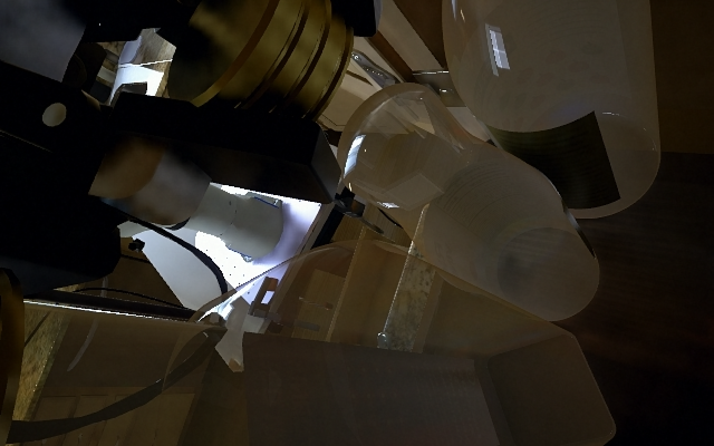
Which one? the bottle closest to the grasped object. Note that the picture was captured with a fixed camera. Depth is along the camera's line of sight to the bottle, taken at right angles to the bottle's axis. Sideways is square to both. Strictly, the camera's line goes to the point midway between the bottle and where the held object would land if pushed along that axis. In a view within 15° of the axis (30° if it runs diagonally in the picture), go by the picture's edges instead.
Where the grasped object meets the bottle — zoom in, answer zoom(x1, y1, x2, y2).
zoom(120, 0, 510, 390)
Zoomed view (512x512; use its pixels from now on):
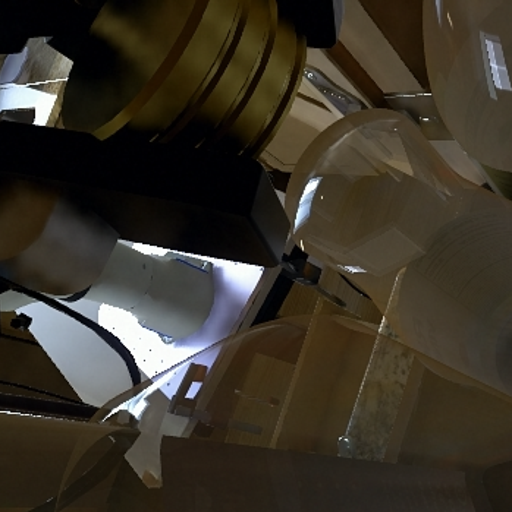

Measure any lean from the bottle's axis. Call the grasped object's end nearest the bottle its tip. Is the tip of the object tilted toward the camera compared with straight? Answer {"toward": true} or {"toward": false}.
{"toward": true}

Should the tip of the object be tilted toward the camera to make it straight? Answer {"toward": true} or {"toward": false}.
{"toward": false}

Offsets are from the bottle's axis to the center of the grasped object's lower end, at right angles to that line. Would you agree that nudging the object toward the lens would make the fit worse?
No

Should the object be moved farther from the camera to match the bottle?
No

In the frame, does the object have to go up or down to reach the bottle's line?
It has to go up in the frame.

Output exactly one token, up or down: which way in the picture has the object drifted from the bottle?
down

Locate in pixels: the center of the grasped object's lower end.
(223, 105)

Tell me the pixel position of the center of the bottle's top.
(349, 182)

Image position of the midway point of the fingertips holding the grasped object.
(305, 96)

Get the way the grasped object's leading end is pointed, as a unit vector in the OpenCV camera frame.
[0.63, 0.34, 0.70]

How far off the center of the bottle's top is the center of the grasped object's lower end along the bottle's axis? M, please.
0.0301 m

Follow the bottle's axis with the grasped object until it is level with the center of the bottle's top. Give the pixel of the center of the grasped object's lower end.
(328, 187)

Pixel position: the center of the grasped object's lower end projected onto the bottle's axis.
(246, 96)
